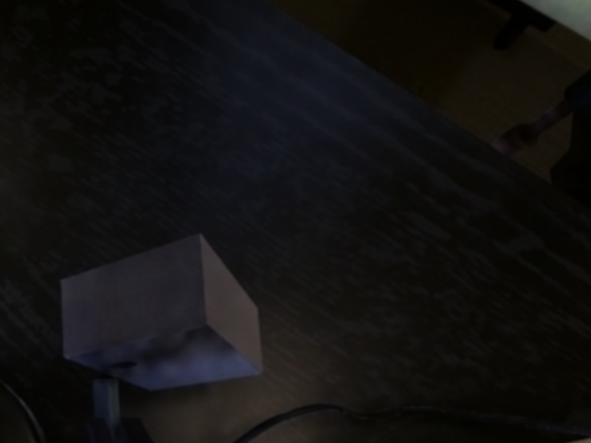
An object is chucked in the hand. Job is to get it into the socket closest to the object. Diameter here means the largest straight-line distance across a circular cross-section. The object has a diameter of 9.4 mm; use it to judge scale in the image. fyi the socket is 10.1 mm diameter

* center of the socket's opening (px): (123, 365)
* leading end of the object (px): (104, 376)
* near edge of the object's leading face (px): (104, 374)
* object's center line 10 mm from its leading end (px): (106, 402)
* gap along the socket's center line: 3 mm
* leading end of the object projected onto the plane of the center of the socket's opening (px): (104, 368)
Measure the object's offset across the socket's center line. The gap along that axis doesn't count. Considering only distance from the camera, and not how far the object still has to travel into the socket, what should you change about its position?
Move it closer to the camera
